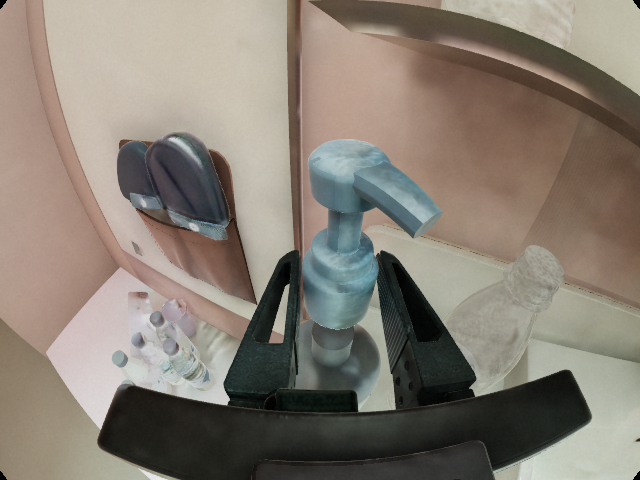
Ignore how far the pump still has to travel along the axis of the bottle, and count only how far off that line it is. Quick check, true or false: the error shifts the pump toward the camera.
True
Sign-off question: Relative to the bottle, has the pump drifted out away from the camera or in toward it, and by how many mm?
In toward the camera, 2 mm
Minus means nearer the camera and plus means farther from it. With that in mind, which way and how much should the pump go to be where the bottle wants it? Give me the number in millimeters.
+2 mm
